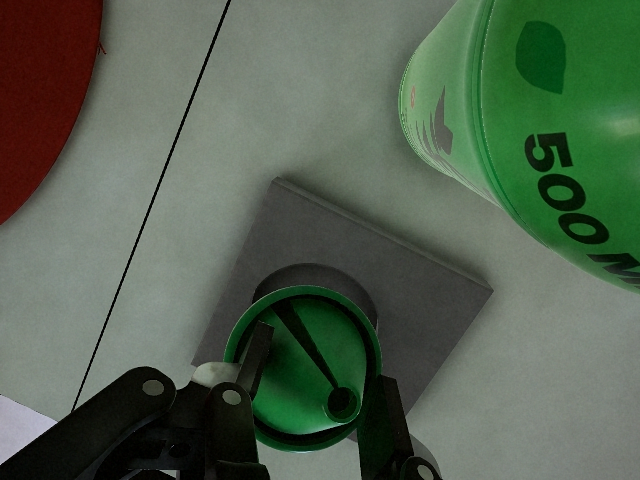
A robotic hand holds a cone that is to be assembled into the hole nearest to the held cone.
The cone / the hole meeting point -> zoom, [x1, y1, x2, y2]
[100, 110, 470, 480]
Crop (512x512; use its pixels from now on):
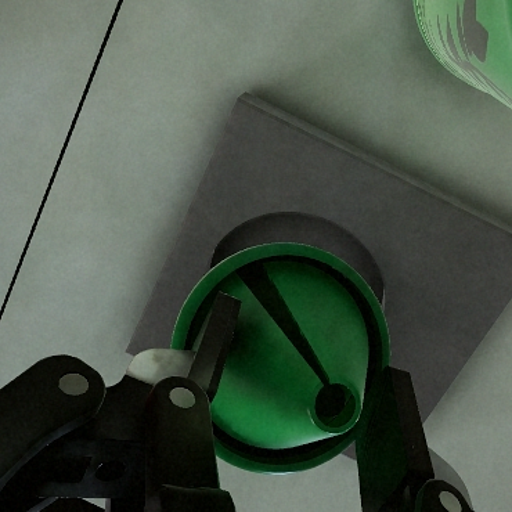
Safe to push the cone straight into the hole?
No. Tilt the cone's rear end 11° left and 29° away from the camera, pivoting on its leading end. Then push it straight in.
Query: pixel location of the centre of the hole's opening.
[292, 297]
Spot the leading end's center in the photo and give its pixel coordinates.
[280, 350]
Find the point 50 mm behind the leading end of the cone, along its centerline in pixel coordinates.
[315, 385]
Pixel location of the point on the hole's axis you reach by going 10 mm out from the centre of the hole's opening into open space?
[289, 311]
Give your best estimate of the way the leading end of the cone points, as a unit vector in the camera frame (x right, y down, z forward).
[-0.21, 0.14, 0.97]
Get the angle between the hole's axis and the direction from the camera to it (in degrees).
30°
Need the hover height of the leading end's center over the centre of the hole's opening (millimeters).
35.2 mm
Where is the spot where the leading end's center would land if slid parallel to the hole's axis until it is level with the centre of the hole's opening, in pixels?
[293, 297]
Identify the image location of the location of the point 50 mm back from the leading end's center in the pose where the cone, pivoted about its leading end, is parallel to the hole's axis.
[250, 474]
